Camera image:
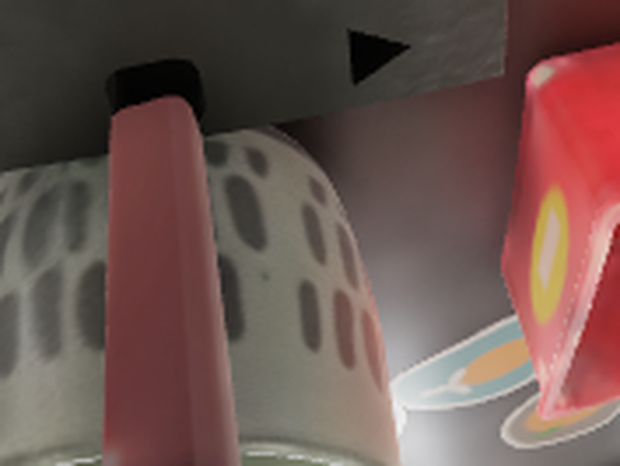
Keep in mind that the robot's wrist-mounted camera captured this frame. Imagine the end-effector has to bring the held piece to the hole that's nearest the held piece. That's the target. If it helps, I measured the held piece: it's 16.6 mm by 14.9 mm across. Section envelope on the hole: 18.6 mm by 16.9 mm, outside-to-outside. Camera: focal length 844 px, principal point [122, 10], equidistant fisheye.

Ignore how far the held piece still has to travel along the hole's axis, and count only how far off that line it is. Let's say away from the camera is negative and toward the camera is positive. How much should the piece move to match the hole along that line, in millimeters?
+7.1 mm

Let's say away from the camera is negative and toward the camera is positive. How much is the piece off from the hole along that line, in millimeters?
-7.1 mm

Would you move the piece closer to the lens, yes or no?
Yes

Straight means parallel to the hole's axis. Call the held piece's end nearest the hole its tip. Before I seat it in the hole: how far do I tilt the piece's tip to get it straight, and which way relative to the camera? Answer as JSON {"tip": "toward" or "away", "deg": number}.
{"tip": "toward", "deg": 6}

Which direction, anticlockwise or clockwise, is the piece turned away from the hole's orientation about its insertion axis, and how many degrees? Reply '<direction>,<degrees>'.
anticlockwise,6
